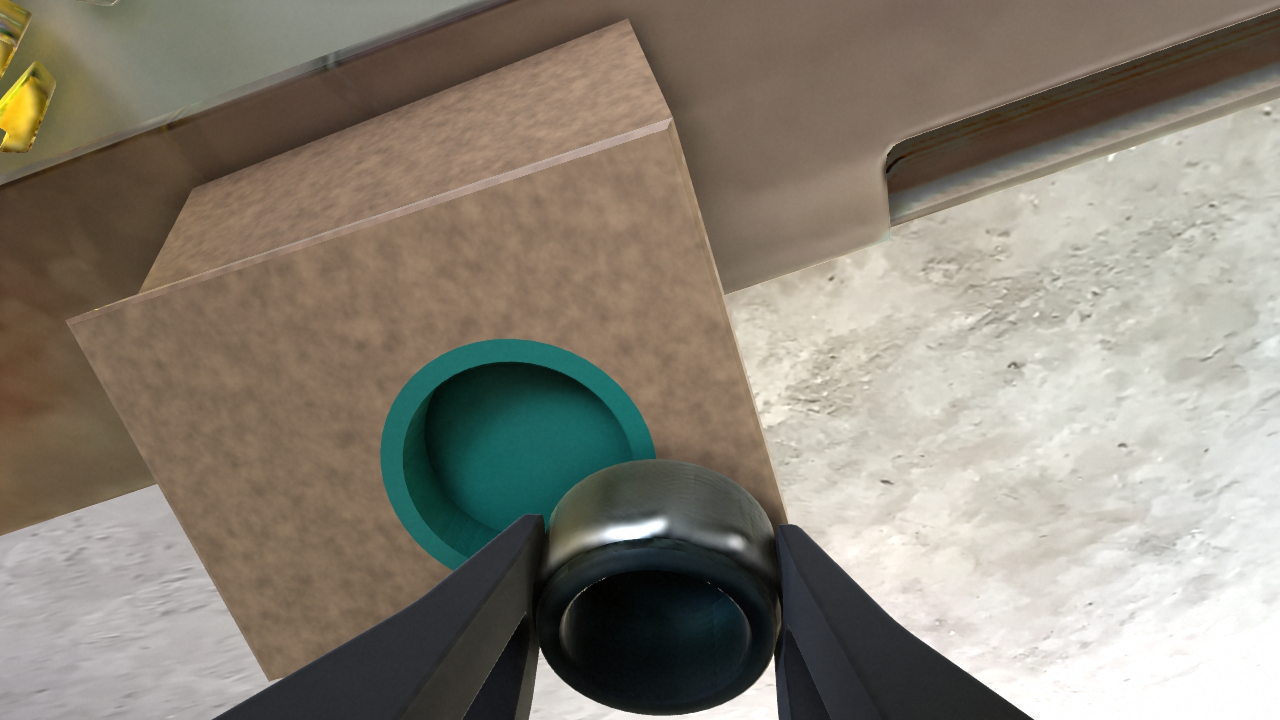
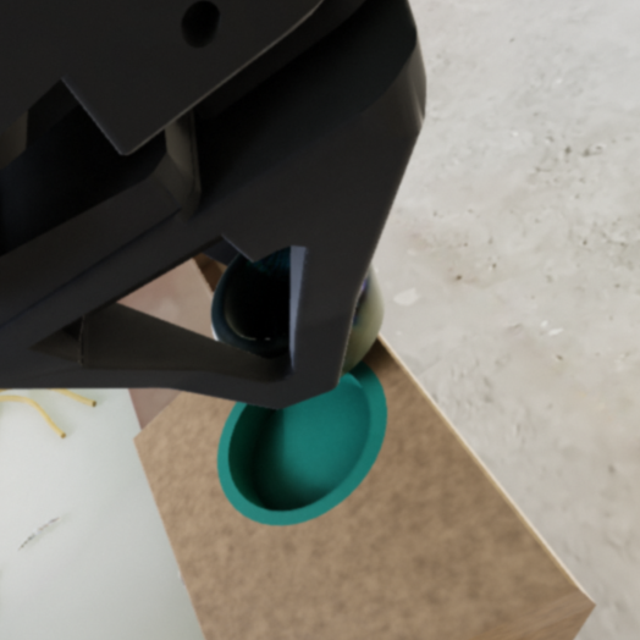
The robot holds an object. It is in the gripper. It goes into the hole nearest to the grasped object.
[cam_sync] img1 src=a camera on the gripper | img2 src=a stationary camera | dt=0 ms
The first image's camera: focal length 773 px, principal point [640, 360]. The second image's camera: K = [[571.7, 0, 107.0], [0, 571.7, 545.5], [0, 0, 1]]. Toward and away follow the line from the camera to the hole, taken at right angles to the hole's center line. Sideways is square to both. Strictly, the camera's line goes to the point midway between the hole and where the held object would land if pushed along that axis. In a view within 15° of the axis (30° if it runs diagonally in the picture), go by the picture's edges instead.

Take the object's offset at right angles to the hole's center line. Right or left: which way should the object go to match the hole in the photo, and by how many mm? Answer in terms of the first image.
Left, 24.3 mm

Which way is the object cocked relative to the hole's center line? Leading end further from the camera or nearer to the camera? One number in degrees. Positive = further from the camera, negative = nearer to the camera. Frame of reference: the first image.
-10

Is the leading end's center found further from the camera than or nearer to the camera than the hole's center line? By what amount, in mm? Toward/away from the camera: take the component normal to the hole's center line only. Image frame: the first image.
further, 4.2 mm

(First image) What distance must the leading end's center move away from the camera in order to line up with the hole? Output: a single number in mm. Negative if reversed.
-4.2

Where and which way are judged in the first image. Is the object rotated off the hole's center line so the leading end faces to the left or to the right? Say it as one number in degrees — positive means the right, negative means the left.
-2

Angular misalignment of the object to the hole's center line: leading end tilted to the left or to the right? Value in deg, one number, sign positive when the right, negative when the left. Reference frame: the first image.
-2
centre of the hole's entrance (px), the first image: [518, 472]
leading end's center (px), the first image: [659, 547]
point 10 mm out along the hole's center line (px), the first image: [503, 503]
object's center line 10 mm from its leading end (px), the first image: [657, 596]
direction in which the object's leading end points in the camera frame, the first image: [0.06, -0.49, 0.87]
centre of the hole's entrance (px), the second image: [292, 437]
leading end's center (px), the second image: [304, 330]
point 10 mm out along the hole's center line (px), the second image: [270, 422]
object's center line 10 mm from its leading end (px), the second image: [290, 306]
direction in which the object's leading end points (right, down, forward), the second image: [0.59, 0.26, 0.77]
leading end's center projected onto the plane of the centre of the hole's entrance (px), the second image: [315, 340]
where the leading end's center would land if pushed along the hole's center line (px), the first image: [661, 529]
